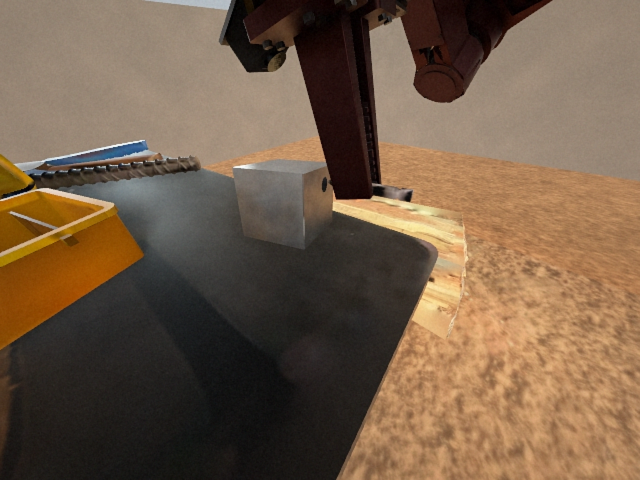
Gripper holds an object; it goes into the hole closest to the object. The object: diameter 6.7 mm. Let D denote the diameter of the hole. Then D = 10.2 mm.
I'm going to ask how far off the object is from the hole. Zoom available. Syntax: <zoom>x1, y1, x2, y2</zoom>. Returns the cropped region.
<zoom>270, 130, 370, 230</zoom>
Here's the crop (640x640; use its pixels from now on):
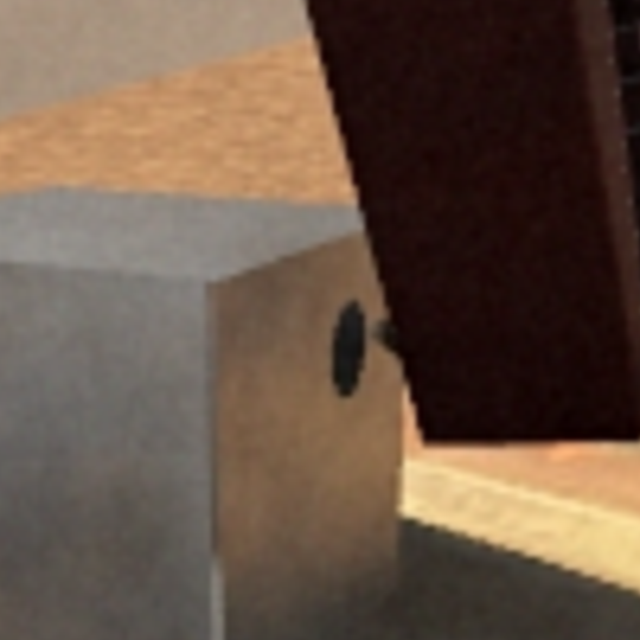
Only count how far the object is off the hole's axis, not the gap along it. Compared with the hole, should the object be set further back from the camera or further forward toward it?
Further back
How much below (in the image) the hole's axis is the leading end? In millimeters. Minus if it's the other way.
-2
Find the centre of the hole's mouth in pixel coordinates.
(349, 350)
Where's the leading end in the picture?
(374, 330)
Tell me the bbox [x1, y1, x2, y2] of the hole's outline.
[331, 300, 366, 398]
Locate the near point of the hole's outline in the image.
(331, 348)
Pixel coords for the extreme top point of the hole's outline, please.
(354, 299)
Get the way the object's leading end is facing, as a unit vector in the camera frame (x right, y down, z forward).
[-0.86, -0.27, 0.43]
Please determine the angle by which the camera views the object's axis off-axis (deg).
63°
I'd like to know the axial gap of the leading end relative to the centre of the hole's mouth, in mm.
5 mm
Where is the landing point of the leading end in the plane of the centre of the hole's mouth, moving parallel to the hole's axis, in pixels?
(329, 326)
